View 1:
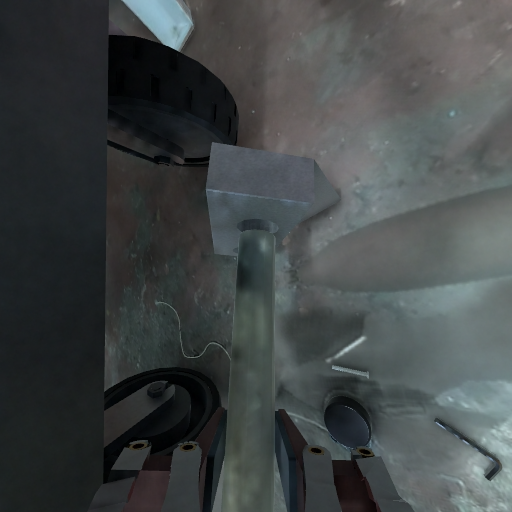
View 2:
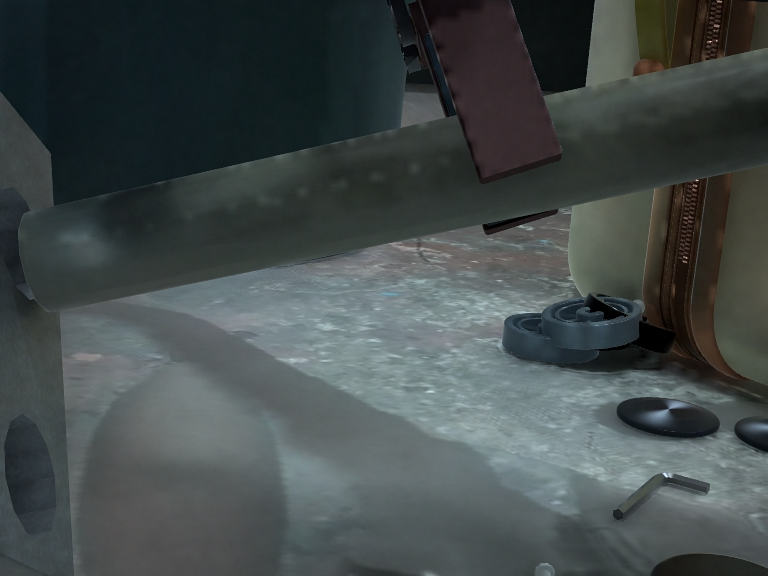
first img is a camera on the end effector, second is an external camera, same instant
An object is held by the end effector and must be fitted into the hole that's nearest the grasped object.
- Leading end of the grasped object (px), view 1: (257, 235)
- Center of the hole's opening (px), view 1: (257, 227)
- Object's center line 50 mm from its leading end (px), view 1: (253, 302)
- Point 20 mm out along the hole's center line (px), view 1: (256, 253)
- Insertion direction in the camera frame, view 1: [0.06, -0.96, 0.26]
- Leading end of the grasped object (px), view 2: (36, 262)
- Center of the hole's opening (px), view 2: (21, 242)
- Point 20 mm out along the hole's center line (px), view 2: (93, 227)
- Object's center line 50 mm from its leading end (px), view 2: (217, 223)
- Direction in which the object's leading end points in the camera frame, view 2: [-0.98, 0.21, 0.08]
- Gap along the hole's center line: 3.5 mm
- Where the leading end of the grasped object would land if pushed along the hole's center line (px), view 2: (23, 265)
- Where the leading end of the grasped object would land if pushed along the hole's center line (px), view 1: (257, 231)

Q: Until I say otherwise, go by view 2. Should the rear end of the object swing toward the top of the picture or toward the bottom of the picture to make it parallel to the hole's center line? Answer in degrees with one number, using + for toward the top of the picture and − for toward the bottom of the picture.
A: 0.0

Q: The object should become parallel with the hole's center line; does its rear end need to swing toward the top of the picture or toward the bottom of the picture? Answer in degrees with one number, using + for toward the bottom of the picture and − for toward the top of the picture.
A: 0.0

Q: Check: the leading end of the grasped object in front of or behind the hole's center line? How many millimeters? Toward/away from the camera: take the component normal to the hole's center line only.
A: In front, 2.4 mm

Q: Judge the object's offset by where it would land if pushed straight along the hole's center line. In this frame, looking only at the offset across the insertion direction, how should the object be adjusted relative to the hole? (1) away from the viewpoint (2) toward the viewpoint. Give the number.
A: 1
